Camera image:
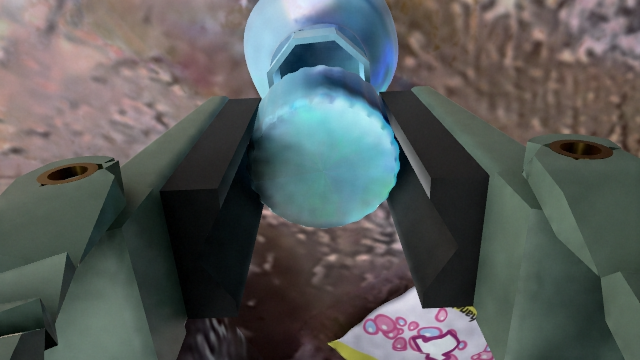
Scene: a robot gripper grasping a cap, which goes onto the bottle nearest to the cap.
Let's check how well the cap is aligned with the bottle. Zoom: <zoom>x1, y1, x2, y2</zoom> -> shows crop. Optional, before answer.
<zoom>170, 0, 430, 260</zoom>
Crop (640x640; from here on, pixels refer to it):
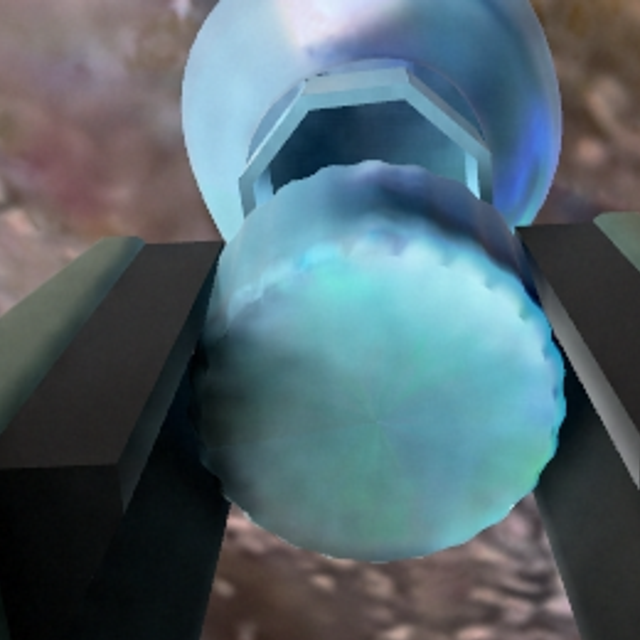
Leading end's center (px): (373, 319)
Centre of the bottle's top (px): (369, 219)
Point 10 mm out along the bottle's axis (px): (369, 244)
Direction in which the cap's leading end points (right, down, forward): [-0.02, -0.52, 0.85]
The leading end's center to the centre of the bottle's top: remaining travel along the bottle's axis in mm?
Can't tell exactly from nearly end-on: roughly 4 to 16 mm. A side view would settle it.
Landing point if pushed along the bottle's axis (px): (373, 299)
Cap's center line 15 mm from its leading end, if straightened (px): (374, 374)
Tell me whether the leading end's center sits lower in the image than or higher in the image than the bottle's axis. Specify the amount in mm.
Lower, 8 mm
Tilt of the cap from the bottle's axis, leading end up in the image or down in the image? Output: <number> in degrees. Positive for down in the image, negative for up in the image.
-7
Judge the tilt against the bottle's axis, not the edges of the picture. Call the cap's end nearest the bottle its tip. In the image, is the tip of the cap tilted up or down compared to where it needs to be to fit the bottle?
up
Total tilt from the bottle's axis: 7 degrees
